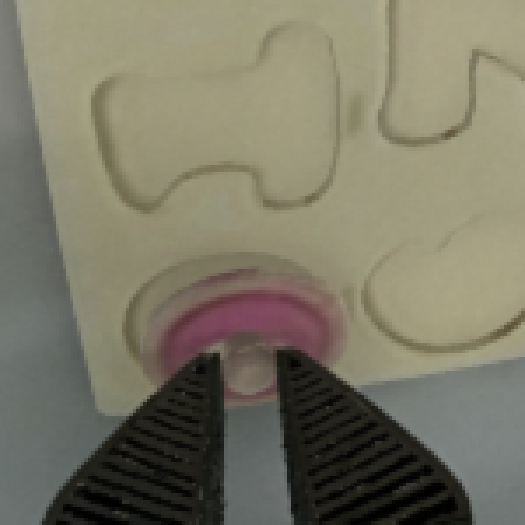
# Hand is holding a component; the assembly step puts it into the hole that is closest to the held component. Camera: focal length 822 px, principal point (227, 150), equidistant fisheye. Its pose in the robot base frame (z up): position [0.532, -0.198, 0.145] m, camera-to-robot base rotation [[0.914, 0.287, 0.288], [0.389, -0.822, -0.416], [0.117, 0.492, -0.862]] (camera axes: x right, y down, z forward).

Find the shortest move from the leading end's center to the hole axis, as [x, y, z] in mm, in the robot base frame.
[-2.9, -1.7, 0.0]

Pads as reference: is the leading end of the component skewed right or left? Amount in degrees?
left, 7 deg

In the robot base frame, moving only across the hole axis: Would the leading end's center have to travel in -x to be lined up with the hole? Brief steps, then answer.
Move right ≈ -3.3 mm, along [0.85, 0.52, 0.00]
Move away from the camera ≈ -0.1 mm, along [0.52, -0.85, 0.00]
x: -3.3 × 0.85 + -0.1 × 0.52 = -2.9 mm
Final answer: yes

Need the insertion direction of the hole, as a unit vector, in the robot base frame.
[0.00, 0.00, -1.00]

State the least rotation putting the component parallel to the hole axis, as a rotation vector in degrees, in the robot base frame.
[-2, -3, 0]

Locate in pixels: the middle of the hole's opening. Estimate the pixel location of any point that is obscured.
(227, 325)

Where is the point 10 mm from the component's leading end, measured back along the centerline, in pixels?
(253, 374)

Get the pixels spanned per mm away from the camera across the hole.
3.4

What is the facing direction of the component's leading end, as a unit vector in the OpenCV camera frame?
[-0.15, -0.54, 0.83]

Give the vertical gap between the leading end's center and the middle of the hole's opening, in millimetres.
5.3 mm

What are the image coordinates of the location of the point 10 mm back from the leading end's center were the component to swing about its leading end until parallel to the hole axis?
(252, 372)

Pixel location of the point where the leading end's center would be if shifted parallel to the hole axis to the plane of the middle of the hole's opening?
(242, 323)

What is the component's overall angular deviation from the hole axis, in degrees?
4 deg
